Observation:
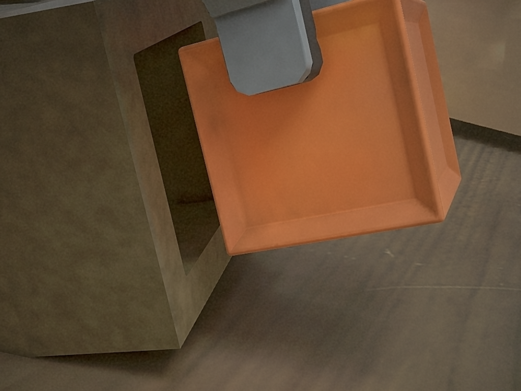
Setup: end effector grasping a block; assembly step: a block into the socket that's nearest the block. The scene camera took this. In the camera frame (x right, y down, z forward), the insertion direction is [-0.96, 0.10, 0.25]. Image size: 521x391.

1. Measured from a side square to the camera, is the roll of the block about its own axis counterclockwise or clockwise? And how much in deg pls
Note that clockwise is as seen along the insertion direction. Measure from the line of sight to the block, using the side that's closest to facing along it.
counterclockwise, 3°

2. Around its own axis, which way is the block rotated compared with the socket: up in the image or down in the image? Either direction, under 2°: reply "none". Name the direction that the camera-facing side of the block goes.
up

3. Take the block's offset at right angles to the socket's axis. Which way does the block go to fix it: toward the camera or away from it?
Toward the camera, 2 mm.

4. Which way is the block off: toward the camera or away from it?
Away from the camera, 2 mm.

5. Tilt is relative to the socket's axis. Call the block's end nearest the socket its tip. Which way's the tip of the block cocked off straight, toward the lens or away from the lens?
Away

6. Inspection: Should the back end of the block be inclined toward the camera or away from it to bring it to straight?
The back end should be inclined 6° away from the camera.
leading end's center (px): (239, 141)
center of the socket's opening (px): (194, 138)
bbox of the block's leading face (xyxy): [175, 46, 288, 257]
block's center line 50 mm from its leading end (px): (418, 102)
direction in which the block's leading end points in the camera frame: [-0.92, 0.17, 0.36]
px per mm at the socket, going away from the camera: 1.2
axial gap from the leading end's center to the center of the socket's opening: 12 mm
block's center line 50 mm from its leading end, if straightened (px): (422, 117)
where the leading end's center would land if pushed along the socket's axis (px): (197, 146)
